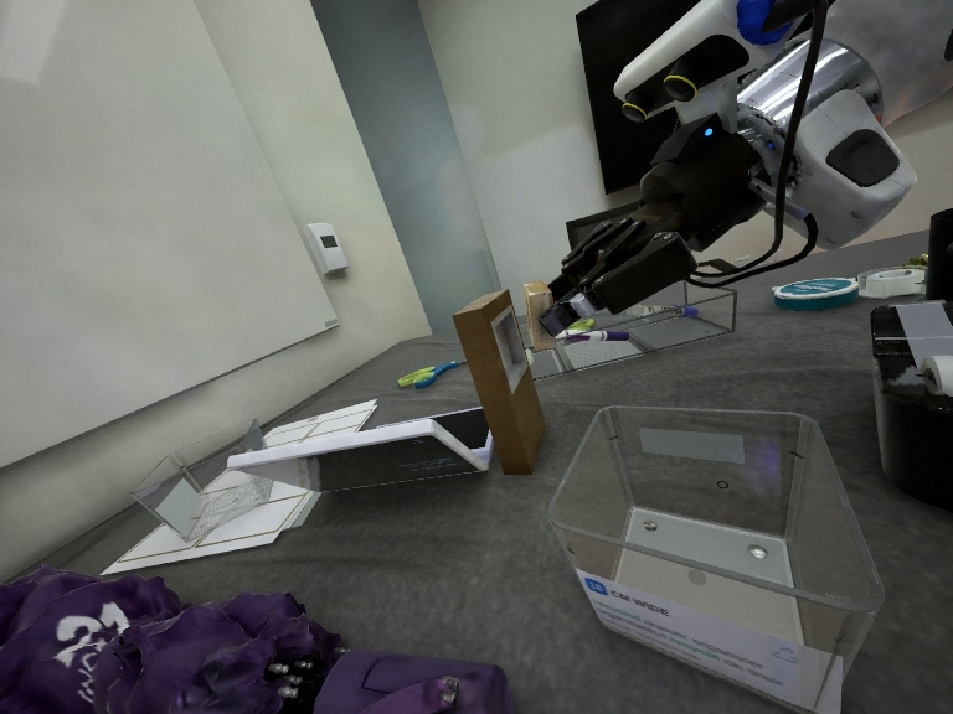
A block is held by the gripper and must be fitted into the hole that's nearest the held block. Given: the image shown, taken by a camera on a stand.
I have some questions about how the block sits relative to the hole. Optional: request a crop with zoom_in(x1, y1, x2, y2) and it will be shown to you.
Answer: zoom_in(430, 240, 620, 430)
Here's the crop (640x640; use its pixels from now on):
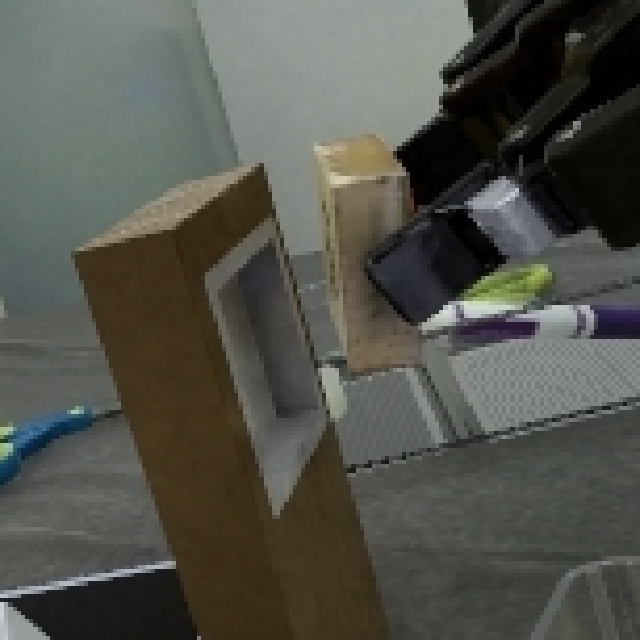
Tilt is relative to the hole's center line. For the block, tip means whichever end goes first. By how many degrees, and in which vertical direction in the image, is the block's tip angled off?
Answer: 2° up
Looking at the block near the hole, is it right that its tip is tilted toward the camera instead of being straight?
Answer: Yes
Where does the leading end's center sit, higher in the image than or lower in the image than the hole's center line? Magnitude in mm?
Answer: higher, 24.0 mm
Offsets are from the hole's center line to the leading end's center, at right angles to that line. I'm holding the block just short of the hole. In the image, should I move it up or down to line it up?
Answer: down
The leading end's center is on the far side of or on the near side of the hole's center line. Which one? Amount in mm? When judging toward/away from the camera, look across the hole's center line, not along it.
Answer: Hard to tell from this view: probably between 3.0 mm to the far side and 17.0 mm to the far side. I'd look again from closer, or from another side.
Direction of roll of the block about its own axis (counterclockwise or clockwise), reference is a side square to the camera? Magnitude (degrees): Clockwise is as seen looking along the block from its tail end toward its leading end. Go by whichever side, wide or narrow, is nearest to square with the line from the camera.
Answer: counterclockwise, 19°
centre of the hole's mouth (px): (273,358)
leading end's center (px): (330,255)
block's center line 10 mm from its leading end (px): (367,249)
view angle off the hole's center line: 71°
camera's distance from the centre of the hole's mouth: 29.5 cm
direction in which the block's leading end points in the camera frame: [-0.98, 0.14, 0.10]
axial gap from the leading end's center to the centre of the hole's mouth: 18.4 mm
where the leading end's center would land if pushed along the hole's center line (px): (265,269)
